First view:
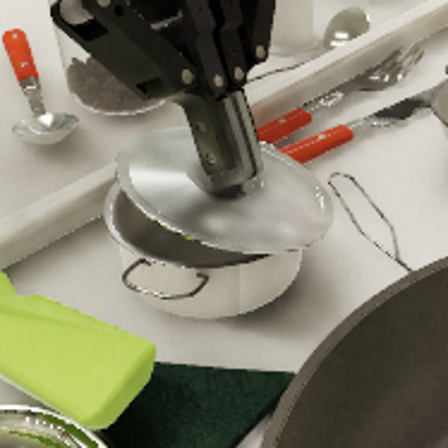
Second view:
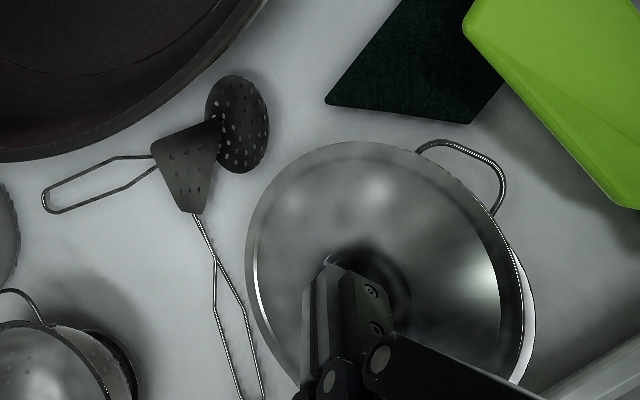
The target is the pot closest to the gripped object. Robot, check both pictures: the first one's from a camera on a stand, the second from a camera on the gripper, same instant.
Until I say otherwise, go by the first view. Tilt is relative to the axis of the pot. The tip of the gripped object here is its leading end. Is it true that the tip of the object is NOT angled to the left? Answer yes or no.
no

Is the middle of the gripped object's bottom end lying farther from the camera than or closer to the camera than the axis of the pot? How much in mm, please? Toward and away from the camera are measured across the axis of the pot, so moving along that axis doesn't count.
Closer, 15.5 mm

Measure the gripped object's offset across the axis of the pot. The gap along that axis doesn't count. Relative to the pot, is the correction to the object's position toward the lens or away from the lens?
Away from the lens

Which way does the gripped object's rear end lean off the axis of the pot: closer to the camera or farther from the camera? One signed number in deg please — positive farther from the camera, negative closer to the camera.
2.7

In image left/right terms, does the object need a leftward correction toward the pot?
Yes
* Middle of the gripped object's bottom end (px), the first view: [225, 187]
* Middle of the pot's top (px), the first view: [208, 201]
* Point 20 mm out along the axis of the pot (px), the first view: [206, 165]
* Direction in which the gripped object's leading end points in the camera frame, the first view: [-0.24, 0.82, 0.51]
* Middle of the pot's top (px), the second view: [390, 316]
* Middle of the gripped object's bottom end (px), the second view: [362, 291]
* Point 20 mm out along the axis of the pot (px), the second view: [385, 340]
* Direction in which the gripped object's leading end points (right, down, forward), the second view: [0.52, -0.16, 0.84]
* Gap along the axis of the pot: 17.9 mm
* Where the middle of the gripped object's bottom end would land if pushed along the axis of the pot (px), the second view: [370, 275]
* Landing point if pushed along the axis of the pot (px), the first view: [227, 219]
